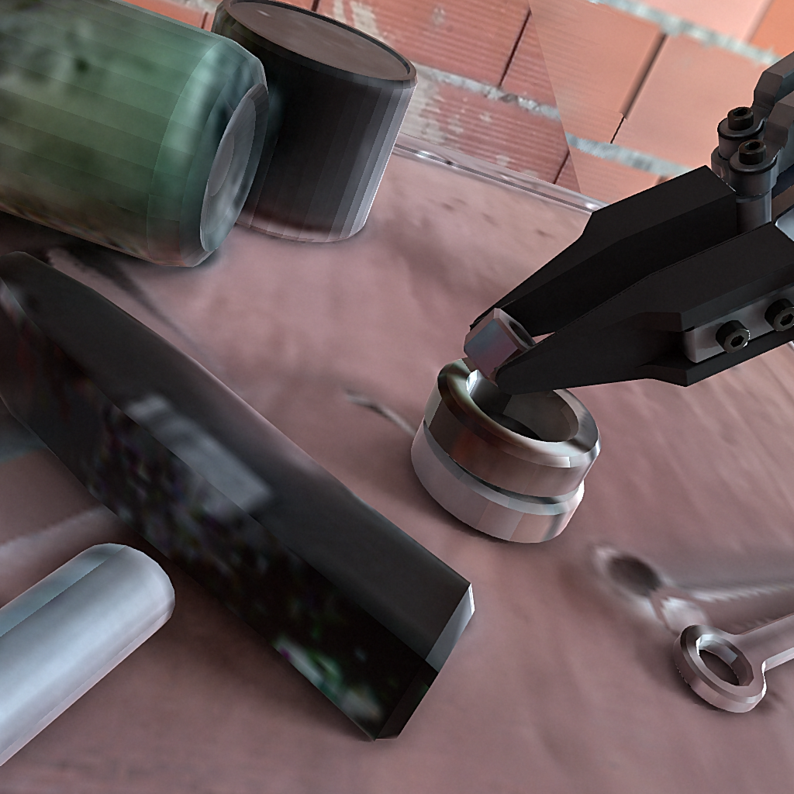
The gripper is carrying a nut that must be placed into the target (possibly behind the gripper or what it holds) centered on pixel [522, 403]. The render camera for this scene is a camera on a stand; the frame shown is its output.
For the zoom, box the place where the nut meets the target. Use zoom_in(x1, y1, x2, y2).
zoom_in(310, 160, 710, 560)
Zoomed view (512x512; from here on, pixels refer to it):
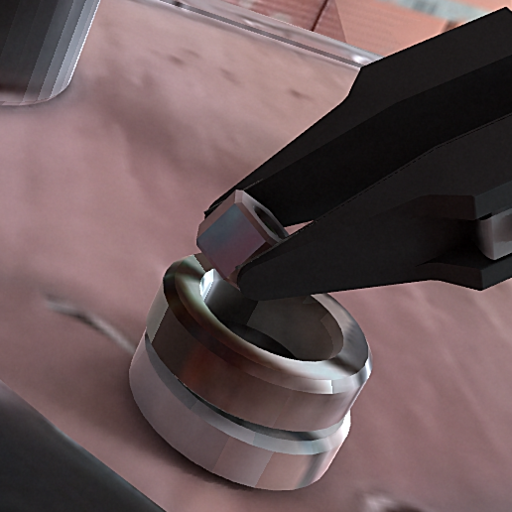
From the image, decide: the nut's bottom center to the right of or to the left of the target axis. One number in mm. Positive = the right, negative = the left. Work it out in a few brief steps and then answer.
Bottom at [224, 264], target at [271, 311]
Gap along the axis ≈ 6.4 mm
Pushed straight in, it lands at [209, 295]
Its miss has a component of 62.9 px to the left
Scale that way ≈ 6.06 px/mm
Offset = 62.9 / 6.06 = 10.4 mm
Answer: -10.4
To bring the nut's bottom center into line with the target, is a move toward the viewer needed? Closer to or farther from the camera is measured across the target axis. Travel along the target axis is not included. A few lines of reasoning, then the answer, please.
Bottom at [224, 264], target at [271, 311]
Gap along the axis ≈ 6.4 mm
Pushed straight in, it lands at [209, 295]
Its miss has a component of 13.2 px toward the viewer
Scale that way ≈ 2.87 px/mm
Offset = 13.2 / 2.87 = 4.6 mm
Answer: no
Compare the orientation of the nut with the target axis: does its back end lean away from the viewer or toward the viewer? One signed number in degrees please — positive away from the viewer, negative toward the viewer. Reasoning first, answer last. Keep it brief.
If it were straight, the nut would be seen about 63° from end-on
It's seen about 76° from end-on
Its back end leans 76 - 63 = 13° away from the viewer, so its bottom points toward the viewer
Answer: 13
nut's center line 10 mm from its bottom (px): [269, 222]
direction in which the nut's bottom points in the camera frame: [-0.68, 0.65, 0.34]
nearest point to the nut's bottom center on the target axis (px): [287, 281]
